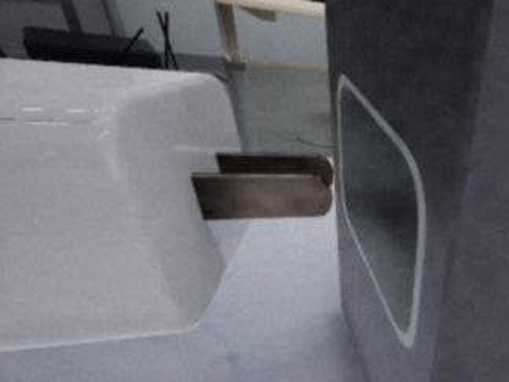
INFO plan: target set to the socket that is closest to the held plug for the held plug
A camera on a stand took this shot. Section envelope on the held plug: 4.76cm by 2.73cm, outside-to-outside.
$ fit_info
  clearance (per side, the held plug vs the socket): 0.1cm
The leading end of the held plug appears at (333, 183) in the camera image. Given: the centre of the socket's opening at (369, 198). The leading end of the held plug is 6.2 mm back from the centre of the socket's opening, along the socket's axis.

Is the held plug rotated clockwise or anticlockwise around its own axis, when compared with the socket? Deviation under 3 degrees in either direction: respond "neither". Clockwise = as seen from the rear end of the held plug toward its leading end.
anticlockwise
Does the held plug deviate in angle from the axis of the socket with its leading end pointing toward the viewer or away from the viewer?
toward
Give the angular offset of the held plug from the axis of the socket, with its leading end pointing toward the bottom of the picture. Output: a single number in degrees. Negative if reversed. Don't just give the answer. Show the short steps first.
Leading end at (333, 183)
30 mm back along its center line: (98, 184)
If it were straight, that would be at (78, 186)
The difference has a component of 3.1 px toward the top of the picture
At about 8.12 px/mm, that's 3.1 / 8.12 = 0.4 mm
Its rear end leans asin(0.4 / 30) = 1° that way, so its leading end points toward the bottom of the picture
So: 1
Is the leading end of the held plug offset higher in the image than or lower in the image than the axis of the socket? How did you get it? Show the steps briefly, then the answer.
Leading end at (333, 183), socket at (369, 198)
Gap along the axis ≈ 6.2 mm
Pushed straight in, it lands at (371, 183)
Its miss has a component of 15.9 px toward the top of the picture
Scale that way ≈ 5.92 px/mm
Offset = 15.9 / 5.92 = 2.7 mm
So: higher
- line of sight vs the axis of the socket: 78 degrees
